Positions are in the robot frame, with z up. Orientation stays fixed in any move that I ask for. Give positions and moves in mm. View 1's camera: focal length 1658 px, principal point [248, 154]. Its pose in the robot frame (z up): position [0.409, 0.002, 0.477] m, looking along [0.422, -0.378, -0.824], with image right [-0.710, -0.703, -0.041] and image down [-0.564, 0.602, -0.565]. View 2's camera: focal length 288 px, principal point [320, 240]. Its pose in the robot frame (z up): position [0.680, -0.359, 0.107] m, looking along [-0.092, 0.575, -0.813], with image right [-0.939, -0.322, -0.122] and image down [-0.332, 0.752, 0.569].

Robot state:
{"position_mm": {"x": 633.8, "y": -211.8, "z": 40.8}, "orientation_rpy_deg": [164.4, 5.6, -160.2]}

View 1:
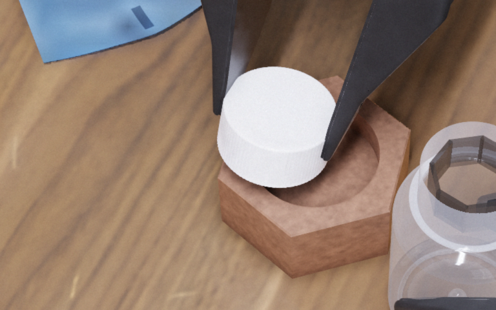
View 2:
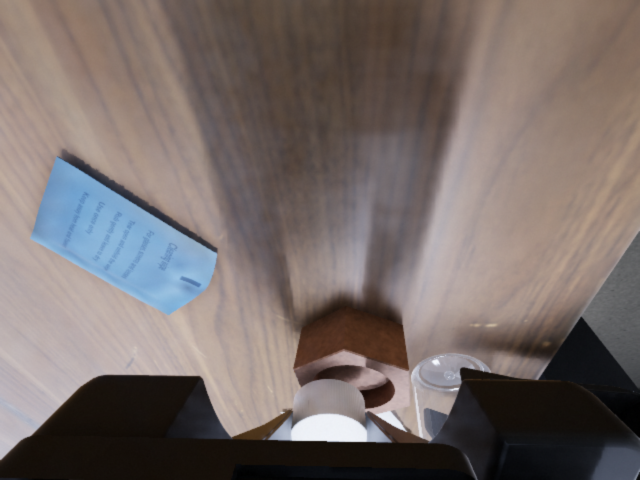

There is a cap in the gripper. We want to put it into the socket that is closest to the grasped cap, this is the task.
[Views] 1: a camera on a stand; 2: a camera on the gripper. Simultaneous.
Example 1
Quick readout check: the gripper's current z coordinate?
40.8

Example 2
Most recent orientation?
[164.4, 5.6, -160.2]
